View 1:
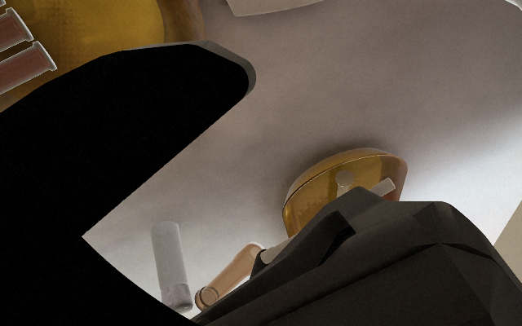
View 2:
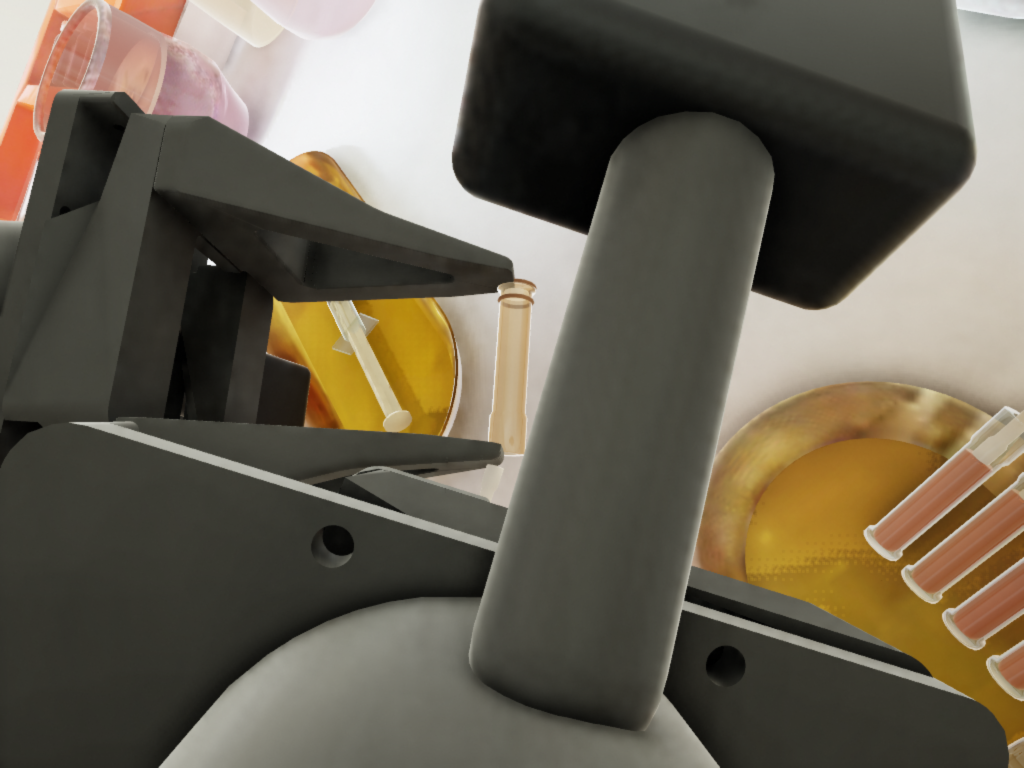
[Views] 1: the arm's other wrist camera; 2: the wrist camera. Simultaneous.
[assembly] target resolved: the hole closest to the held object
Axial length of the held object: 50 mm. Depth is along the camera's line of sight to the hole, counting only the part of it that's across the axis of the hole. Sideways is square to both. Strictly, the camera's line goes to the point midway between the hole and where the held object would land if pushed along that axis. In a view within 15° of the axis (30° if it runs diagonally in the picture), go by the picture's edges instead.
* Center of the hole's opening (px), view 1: (256, 253)
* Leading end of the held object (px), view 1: (264, 258)
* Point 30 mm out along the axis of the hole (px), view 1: (302, 203)
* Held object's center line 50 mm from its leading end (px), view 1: (391, 182)
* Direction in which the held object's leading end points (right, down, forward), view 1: [-0.74, 0.54, 0.40]
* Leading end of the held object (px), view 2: (495, 465)
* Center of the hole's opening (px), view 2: (506, 453)
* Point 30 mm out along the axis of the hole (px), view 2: (503, 581)
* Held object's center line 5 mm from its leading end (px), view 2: (489, 485)
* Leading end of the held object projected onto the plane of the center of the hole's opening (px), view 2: (496, 451)
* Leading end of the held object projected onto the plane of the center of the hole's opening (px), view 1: (259, 263)
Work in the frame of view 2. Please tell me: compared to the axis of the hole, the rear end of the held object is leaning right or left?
Left
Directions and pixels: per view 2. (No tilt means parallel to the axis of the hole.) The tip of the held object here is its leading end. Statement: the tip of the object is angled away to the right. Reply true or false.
true
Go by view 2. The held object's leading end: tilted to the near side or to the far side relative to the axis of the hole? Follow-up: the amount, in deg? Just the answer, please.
Near side, 10 deg
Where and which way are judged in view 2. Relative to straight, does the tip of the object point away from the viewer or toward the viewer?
toward
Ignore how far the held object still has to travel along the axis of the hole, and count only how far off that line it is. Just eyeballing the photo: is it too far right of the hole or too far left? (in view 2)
It's too far left.
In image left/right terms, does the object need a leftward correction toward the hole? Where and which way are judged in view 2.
No
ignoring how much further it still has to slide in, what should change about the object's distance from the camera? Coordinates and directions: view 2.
make it farther
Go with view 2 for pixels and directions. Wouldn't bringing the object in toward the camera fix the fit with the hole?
No
